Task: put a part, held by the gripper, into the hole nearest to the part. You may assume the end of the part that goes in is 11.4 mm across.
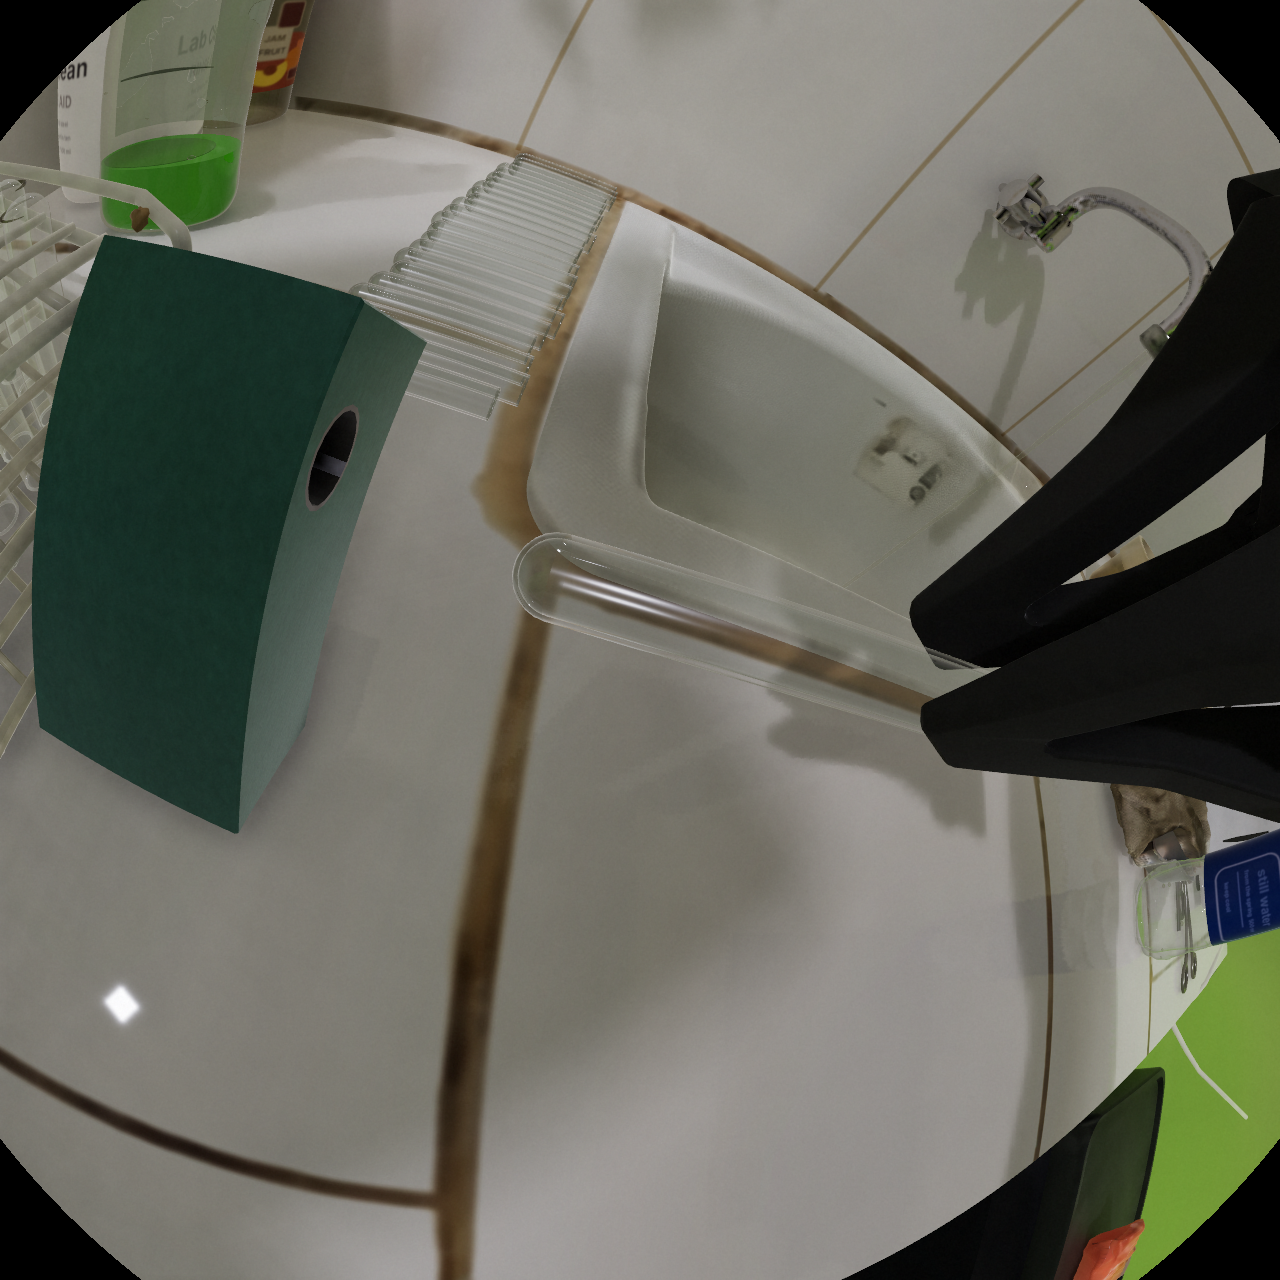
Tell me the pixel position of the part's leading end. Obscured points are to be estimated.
(515,565)

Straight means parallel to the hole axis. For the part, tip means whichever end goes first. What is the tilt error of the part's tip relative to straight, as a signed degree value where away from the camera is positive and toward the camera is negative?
+17.5°

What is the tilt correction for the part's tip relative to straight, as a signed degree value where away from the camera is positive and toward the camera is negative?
-17.5°

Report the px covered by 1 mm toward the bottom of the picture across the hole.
7.5

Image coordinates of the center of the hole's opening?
(333,458)

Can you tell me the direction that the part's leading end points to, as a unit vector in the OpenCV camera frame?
[-0.96, -0.29, 0.01]

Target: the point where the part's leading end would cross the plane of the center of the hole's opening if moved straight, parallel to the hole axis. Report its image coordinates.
(310,483)

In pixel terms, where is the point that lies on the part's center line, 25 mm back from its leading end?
(706,622)

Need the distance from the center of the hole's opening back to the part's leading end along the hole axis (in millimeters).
29

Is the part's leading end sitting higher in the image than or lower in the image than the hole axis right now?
lower

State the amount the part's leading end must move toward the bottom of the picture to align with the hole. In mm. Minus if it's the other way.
-4

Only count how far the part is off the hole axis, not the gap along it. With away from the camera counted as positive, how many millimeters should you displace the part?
5 mm

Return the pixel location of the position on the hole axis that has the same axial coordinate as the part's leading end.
(525,535)

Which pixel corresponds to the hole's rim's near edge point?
(318,450)
